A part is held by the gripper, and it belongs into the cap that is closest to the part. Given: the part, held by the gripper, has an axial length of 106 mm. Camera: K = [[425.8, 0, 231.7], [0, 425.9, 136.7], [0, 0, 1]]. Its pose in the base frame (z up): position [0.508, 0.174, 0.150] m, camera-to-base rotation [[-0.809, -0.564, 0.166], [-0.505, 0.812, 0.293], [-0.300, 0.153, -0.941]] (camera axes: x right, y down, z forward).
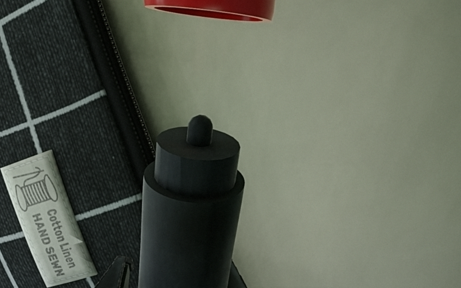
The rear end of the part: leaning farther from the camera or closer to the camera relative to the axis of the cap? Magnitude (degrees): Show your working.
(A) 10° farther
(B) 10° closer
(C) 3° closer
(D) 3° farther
If it were straight, the part would be seen about 100° from end-on
It's seen about 110° from end-on
Its rear end leans 110 - 100 = 10° farther from the camera, so its leading end points closer to the camera
Final answer: A

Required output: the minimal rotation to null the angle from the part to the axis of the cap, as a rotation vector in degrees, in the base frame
[8, 4, 4]

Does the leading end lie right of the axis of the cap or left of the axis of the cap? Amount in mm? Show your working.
Leading end at (201, 115), cap at (208, 14)
Gap along the axis ≈ 16.9 mm
Pushed straight in, it lands at (211, 17)
Its miss has a component of 2.4 px right
Scale that way ≈ 6.24 px/mm
Offset = 2.4 / 6.24 = 0.4 mm
Final answer: right, 0.4 mm

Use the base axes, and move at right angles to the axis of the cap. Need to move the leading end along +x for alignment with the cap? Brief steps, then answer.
Move right ≈ -0.4 mm, along [-0.84, -0.40, -0.36]
Move farther from the camera ≈ -7.2 mm, along [0.33, 0.14, -0.93]
x: -0.4 × -0.84 + -7.2 × 0.33 = -2.0 mm
Final answer: no

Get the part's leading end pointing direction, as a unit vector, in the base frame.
[0.35, -0.92, 0.18]

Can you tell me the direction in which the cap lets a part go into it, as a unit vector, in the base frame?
[0.42, -0.91, 0.02]

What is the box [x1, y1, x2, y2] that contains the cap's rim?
[154, 6, 262, 21]

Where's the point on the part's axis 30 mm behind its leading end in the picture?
(186, 253)

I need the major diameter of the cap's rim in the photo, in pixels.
110 px

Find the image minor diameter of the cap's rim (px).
7 px

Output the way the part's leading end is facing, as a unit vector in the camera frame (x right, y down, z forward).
[0.13, -0.92, -0.38]

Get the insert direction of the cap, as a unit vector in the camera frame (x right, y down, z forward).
[0.11, -0.97, -0.21]

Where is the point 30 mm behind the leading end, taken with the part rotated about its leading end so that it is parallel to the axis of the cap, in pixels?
(186, 268)
